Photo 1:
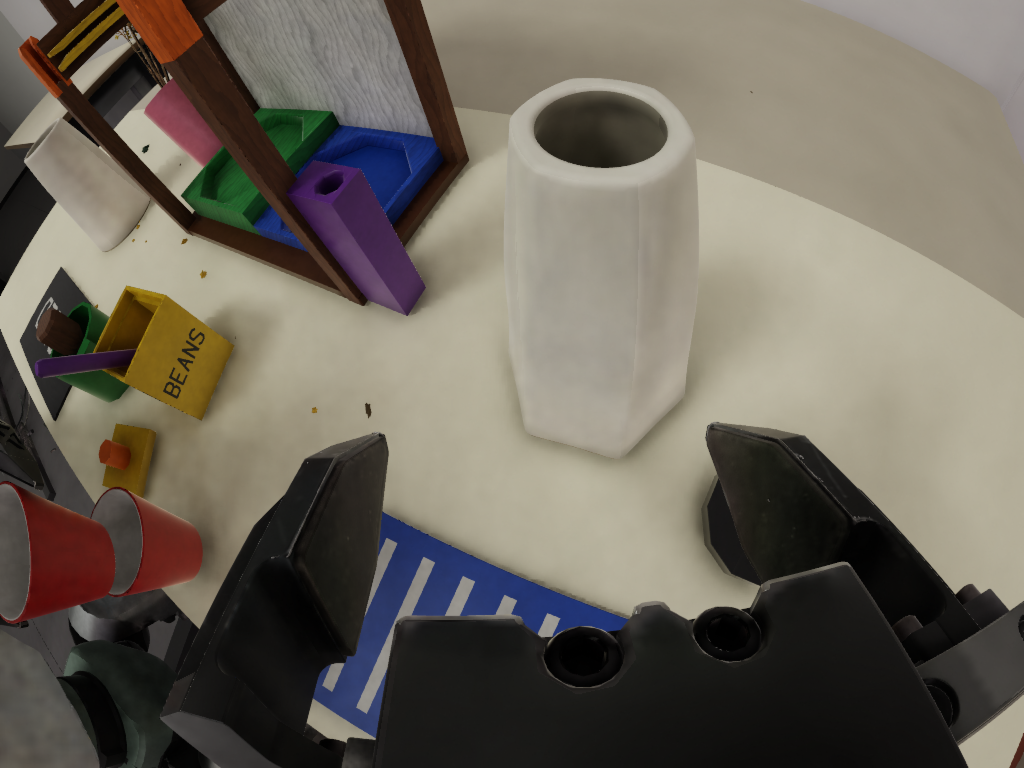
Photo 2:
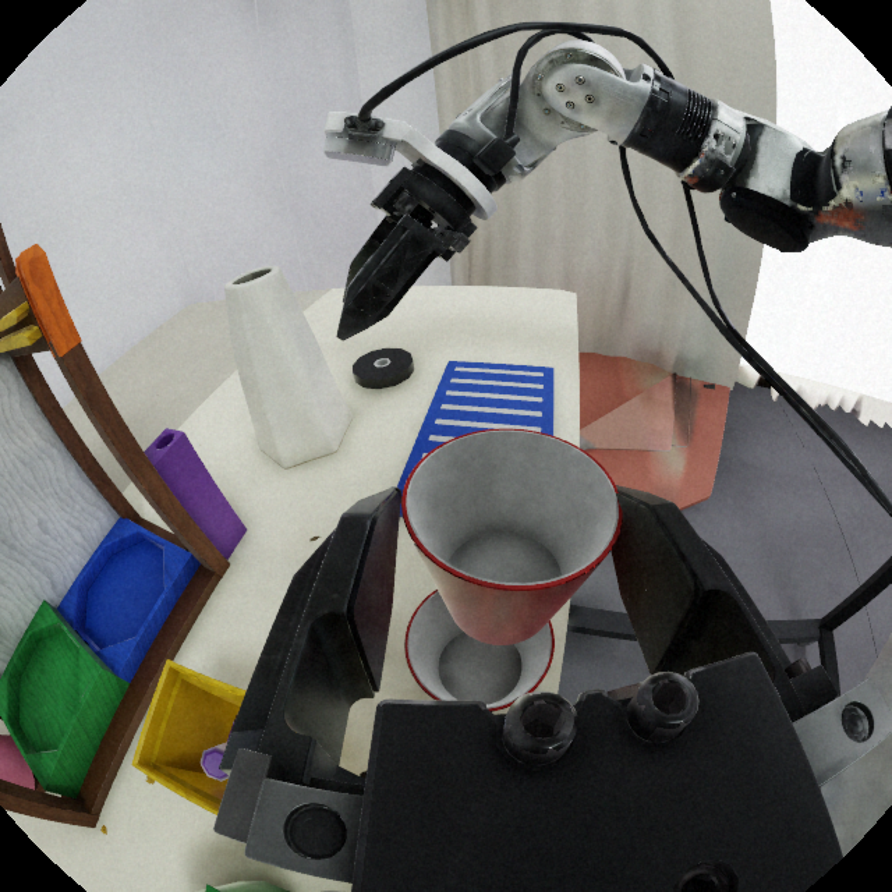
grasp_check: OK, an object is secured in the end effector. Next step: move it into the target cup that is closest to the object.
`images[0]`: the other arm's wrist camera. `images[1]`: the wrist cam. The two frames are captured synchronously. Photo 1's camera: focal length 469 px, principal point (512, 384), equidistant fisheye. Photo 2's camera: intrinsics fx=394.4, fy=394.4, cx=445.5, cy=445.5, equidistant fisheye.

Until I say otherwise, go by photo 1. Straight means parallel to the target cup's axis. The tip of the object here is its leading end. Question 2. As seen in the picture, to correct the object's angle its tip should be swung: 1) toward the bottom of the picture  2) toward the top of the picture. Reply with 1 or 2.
1
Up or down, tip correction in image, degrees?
Down 3°
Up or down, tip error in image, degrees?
Up 3°
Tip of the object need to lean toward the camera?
Yes
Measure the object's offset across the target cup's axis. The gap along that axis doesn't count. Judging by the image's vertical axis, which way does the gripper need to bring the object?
Up
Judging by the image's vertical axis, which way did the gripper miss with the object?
Down
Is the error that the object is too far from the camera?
No
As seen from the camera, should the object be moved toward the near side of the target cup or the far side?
far
